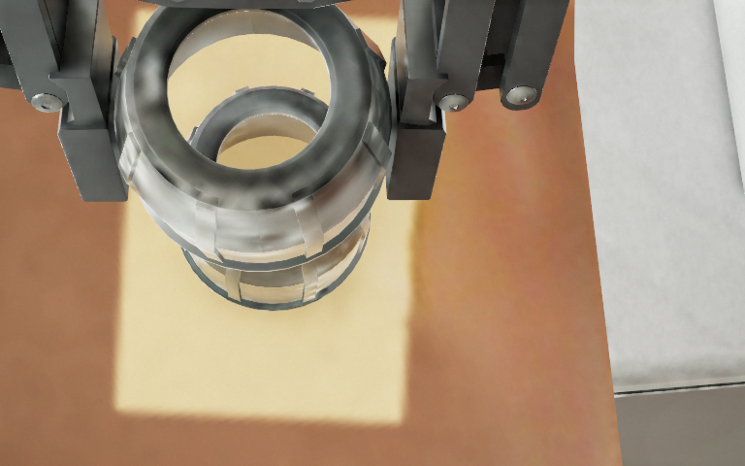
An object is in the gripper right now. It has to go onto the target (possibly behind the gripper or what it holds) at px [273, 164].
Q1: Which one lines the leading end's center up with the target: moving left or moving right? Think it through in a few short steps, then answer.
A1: Leading end at (259, 142), target at (273, 164)
Gap along the axis ≈ 23.7 mm
Pushed straight on, it lands at (260, 176)
Its miss has a component of 12.7 px left
Scale that way ≈ 4.99 px/mm
Offset = 12.7 / 4.99 = 2.5 mm
Answer: Right
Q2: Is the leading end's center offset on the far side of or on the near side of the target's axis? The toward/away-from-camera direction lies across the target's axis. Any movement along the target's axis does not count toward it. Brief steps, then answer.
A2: Leading end at (259, 142), target at (273, 164)
Gap along the axis ≈ 23.7 mm
Pushed straight on, it lands at (260, 176)
Its miss has a component of 11.2 px to the near side
Scale that way ≈ 4.81 px/mm
Offset = 11.2 / 4.81 = 2.3 mm
Answer: Near side
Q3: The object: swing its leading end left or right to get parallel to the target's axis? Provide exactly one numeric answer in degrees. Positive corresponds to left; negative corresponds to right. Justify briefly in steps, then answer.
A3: Leading end at (259, 142)
30 mm back along its center line: (253, 109)
If it were straight, that would be at (256, 86)
The difference has a component of 4.3 px left
At about 6.52 px/mm, that's 4.3 / 6.52 = 0.7 mm
Its back end leans asin(0.7 / 30) = 1° that way, so its leading end points right
Answer: +1
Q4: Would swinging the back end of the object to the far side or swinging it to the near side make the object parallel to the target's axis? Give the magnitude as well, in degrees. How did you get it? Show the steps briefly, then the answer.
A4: Leading end at (259, 142)
30 mm back along its center line: (253, 109)
If it were straight, that would be at (256, 86)
The difference has a component of 21.8 px to the near side
At about 6.19 px/mm, that's 21.8 / 6.19 = 3.5 mm
Its back end leans asin(3.5 / 30) = 7° that way, so its leading end points to the far side
Answer: Far side, 7°
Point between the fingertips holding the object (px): (256, 145)
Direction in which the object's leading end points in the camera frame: [-0.07, 0.09, 0.99]
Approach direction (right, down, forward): [-0.09, 0.21, 0.97]
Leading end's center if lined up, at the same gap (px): (273, 129)
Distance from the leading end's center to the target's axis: 3.4 mm
